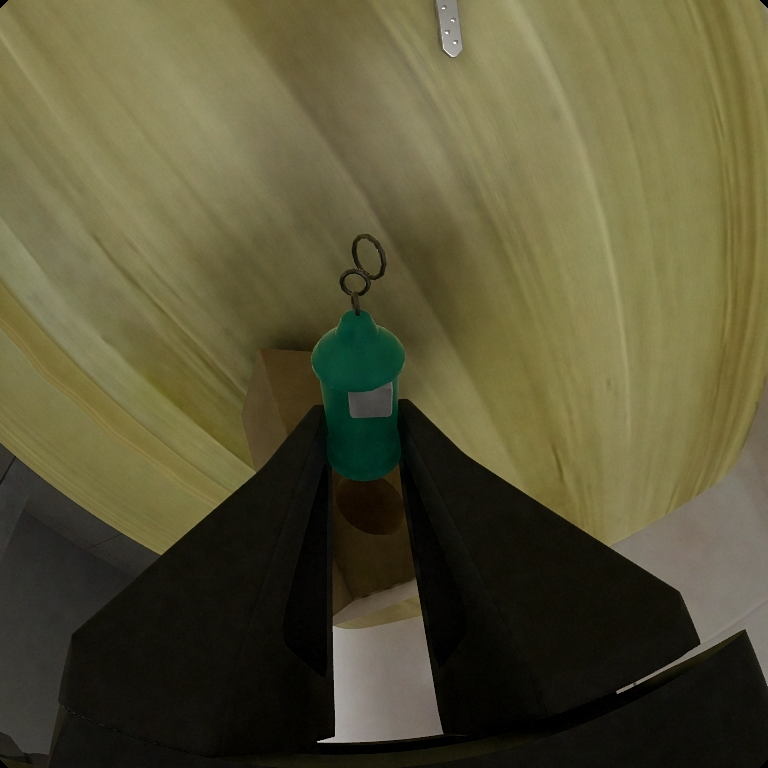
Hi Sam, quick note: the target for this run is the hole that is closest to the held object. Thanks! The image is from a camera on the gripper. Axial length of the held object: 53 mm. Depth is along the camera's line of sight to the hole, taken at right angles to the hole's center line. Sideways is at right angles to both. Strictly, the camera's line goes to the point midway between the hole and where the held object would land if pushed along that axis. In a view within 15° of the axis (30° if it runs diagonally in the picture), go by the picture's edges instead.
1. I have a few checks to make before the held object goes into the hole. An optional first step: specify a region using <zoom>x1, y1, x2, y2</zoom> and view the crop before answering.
<zoom>240, 220, 640, 620</zoom>
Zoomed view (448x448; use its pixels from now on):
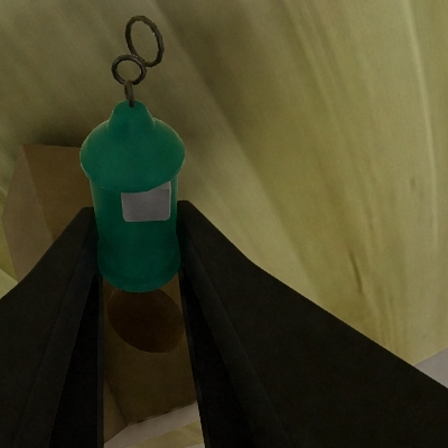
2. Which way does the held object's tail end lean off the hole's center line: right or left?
left
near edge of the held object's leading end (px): [119, 290]
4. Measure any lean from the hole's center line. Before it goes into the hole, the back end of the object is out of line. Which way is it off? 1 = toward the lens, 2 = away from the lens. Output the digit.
1
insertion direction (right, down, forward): [-0.42, 0.73, 0.54]
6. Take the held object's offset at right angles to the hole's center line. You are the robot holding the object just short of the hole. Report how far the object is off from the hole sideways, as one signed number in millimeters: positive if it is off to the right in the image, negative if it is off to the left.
-10.2 mm
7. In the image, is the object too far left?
Yes
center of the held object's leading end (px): [138, 257]
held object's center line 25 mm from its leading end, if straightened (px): [190, 174]
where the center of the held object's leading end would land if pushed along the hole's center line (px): [106, 308]
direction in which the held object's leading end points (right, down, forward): [0.00, 0.72, 0.70]
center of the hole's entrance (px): [147, 317]
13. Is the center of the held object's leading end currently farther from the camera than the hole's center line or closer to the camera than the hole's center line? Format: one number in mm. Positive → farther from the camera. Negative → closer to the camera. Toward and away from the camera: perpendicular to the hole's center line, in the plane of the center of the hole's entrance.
-5.7
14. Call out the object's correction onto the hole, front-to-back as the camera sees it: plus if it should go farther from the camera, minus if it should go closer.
+5.7 mm
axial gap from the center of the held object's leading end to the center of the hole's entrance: 21.8 mm
